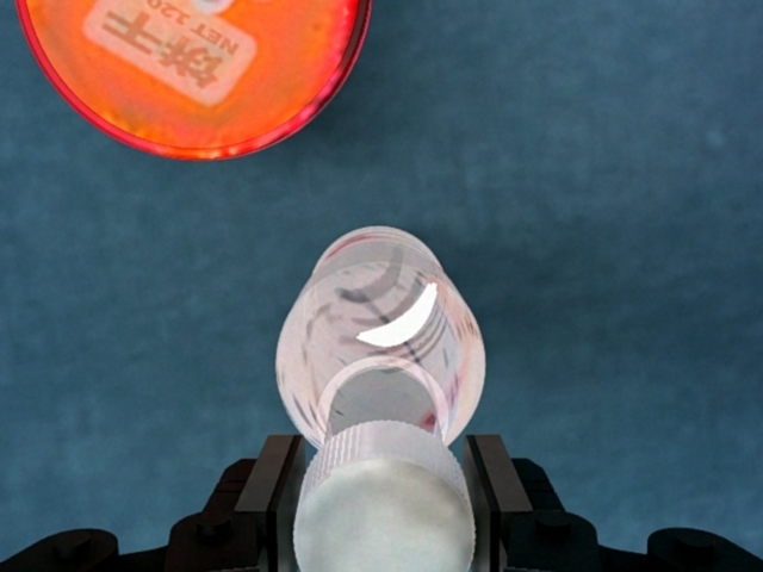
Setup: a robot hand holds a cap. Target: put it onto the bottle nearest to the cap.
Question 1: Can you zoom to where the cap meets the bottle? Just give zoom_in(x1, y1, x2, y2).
zoom_in(240, 242, 570, 572)
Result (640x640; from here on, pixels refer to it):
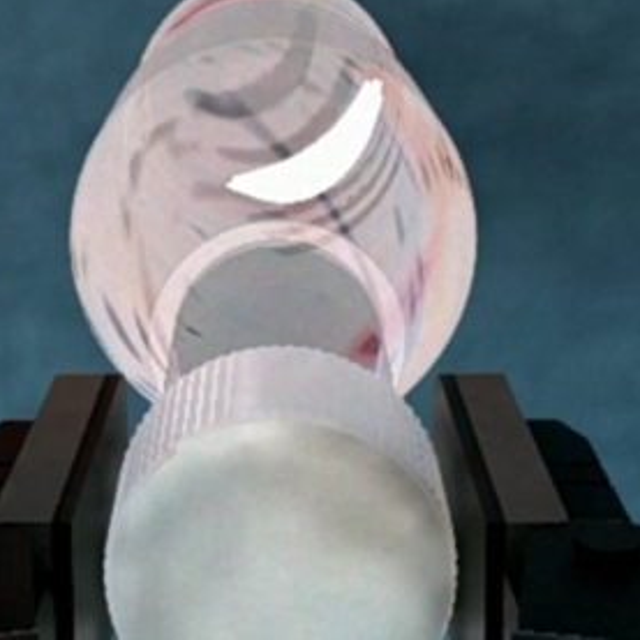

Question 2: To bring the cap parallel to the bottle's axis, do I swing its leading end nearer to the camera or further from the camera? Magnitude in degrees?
further, 1°

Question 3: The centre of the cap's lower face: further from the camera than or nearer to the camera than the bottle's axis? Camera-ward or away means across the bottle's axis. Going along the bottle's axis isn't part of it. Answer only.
further

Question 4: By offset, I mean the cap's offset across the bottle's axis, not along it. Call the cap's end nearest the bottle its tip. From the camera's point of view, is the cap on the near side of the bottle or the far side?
The far side.

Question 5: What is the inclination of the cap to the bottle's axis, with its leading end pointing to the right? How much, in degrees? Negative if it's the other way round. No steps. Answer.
1
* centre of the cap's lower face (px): x=280, y=497
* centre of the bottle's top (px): x=277, y=348
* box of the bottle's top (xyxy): [148, 222, 405, 470]
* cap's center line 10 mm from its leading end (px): x=280, y=543
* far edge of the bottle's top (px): x=281, y=471
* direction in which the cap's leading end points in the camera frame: [0.00, -0.17, 0.99]
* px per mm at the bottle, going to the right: 8.1
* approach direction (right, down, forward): [-0.01, -0.16, 0.99]
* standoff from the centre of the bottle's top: 34.0 mm
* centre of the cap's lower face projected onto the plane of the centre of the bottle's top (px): x=276, y=380
